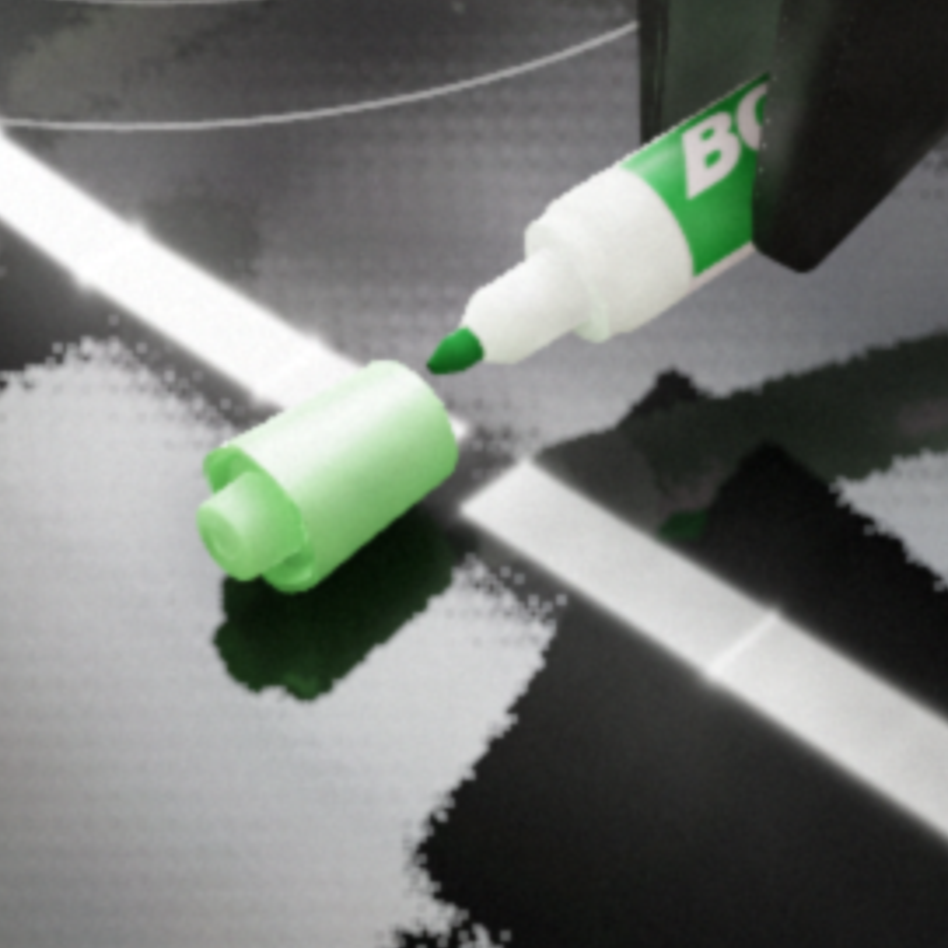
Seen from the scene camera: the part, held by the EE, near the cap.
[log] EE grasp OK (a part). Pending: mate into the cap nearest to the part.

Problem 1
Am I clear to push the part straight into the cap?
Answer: No. Swing the part's back end 15.6° away from the camera, pivoting on its leading end. Shift the part 3 mm down in the image and 4 mm away from the camera. Then slide it straight in.
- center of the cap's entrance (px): [408, 420]
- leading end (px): [430, 369]
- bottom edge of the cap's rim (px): [443, 472]
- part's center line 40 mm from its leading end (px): [709, 192]
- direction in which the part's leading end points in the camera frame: [-0.83, 0.53, -0.15]
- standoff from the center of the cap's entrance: 4 mm
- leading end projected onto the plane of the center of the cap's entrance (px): [405, 385]
